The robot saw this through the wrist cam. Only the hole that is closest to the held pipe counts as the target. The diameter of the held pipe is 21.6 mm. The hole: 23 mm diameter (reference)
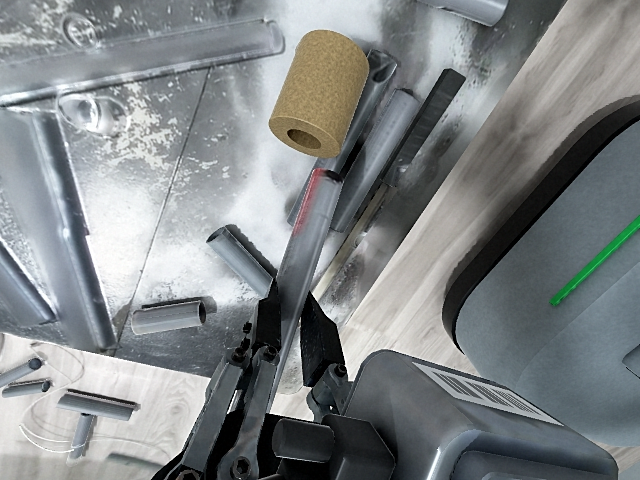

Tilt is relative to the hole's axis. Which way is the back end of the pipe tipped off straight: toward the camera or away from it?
The back end is tipped toward the camera.
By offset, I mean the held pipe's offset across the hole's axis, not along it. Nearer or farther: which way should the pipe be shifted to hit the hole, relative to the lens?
Nearer
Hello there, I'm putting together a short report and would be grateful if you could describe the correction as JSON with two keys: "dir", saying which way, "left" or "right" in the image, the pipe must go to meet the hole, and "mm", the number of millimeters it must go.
{"dir": "left", "mm": 22.9}
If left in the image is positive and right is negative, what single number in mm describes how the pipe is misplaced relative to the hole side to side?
-22.9 mm
